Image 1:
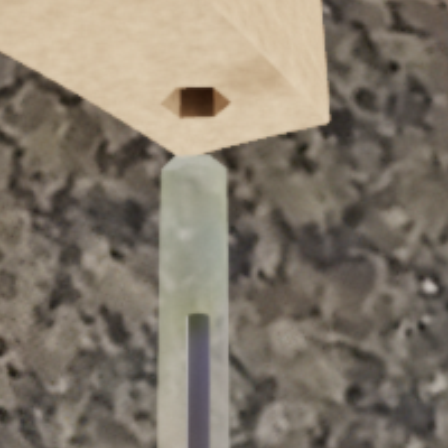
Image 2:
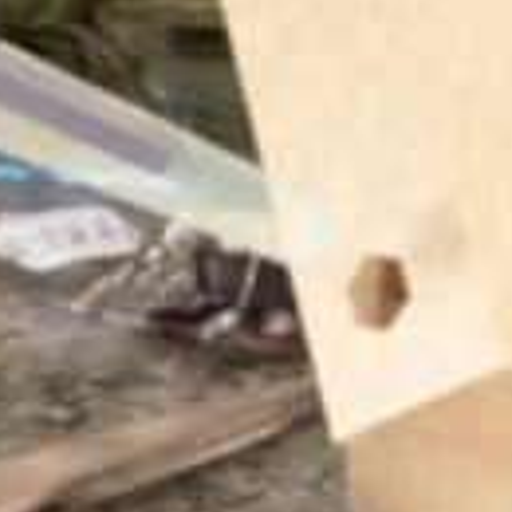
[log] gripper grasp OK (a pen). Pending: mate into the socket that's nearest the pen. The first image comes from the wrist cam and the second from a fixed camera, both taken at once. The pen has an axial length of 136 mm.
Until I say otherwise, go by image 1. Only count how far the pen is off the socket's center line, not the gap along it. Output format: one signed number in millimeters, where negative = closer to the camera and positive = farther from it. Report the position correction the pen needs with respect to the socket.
3.8

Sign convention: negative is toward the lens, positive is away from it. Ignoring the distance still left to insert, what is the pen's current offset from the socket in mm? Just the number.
-3.8

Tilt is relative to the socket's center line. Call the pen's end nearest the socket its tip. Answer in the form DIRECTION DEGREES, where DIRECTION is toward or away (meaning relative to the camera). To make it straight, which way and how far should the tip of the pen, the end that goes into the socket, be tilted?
toward 5

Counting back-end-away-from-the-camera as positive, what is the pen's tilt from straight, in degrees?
-5 degrees

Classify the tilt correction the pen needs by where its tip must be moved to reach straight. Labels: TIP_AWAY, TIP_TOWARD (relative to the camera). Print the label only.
TIP_TOWARD
